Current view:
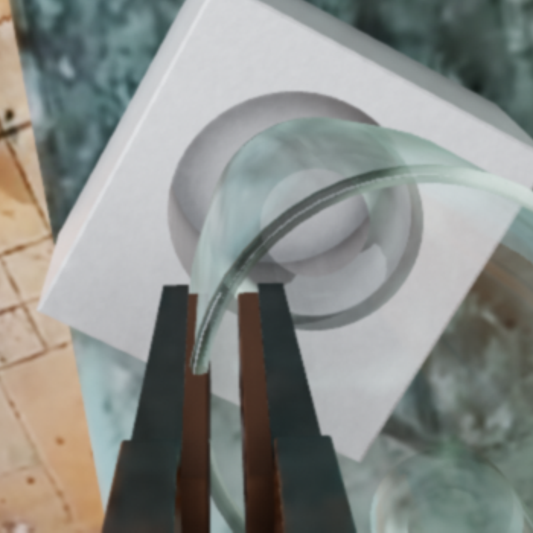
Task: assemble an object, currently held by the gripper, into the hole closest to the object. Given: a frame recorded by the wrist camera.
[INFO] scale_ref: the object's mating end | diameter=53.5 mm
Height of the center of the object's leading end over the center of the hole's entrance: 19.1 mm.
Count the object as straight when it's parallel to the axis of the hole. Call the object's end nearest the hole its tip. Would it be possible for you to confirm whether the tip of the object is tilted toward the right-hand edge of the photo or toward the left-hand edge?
It is tilted toward the left-hand edge.

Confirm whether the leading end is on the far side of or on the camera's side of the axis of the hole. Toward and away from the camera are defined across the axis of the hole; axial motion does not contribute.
camera's side

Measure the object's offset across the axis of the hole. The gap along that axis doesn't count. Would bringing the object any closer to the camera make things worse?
Yes

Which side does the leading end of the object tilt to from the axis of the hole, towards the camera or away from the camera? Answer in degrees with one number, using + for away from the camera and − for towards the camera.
7

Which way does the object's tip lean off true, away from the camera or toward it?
Away

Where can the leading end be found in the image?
[311, 217]

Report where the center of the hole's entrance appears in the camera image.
[291, 211]

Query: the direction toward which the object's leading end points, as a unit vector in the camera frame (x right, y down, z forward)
[-0.08, -0.11, 0.99]

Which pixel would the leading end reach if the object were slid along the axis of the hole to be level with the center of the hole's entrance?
[302, 189]
